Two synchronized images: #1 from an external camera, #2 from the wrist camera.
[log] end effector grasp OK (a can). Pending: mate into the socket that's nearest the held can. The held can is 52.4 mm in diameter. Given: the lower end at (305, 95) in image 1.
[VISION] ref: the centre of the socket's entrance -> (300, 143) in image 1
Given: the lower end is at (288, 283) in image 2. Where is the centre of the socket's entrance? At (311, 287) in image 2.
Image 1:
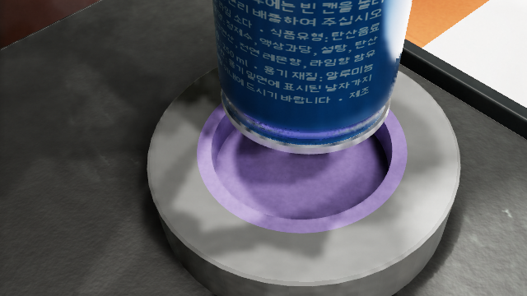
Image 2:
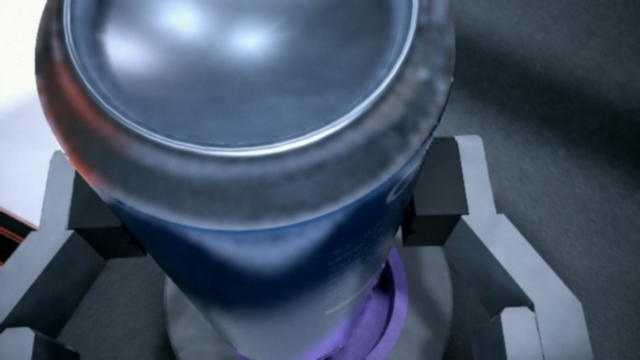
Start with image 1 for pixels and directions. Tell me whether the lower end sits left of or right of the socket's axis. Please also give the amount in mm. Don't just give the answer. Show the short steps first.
Lower end at (305, 95), socket at (300, 143)
Gap along the axis ≈ 13.1 mm
Pushed straight in, it lands at (305, 124)
Its miss has a component of 4.7 px right
Scale that way ≈ 3.11 px/mm
Offset = 4.7 / 3.11 = 1.5 mm
Answer: 1.5 mm right
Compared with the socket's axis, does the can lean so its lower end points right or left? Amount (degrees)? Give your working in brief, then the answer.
Lower end at (305, 95)
20 mm back along its center line: (308, 41)
If it were straight, that would be at (304, 44)
The difference has a component of 3.4 px right
At about 3.53 px/mm, that's 3.4 / 3.53 = 1.0 mm
Its tail end leans asin(1.0 / 20) = 3° that way, so its lower end points left
Answer: 3° left
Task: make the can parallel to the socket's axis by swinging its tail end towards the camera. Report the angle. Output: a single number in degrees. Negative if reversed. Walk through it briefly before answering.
If it were straight, the can would be seen about 46° from end-on
It's seen about 50° from end-on
Its tail end leans 50 - 46 = 4° away from the camera, so its lower end points towards the camera
Answer: 4
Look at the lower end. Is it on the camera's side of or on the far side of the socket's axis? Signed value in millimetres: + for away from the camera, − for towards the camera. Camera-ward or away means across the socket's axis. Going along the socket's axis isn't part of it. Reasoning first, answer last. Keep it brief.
Image 1: lower end at (305, 95), socket at (300, 143)
Image 2: lower end at (288, 283), socket at (311, 287)
Let g be the gap along the axis, d the offset away from image 1's camera, and s the offset to the right in image 1
s ≈ 1.5 mm
In image 1 it looks 15.0 mm out along the axis: 0.66 g + 0.75 d = 15.0
In image 2 it looks -1.3 mm out along the axis: 0.23 g - 0.63 d + 0.74 s = -1.3
Solving: g = 13.0 mm, d = 8.6 mm
Answer: 8.6
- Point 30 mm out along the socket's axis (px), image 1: (299, 73)
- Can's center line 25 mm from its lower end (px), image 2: (284, 261)
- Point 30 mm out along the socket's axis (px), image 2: (320, 265)
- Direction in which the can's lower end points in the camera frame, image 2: [-0.01, 0.40, 0.92]
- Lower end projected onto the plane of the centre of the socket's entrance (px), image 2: (286, 291)
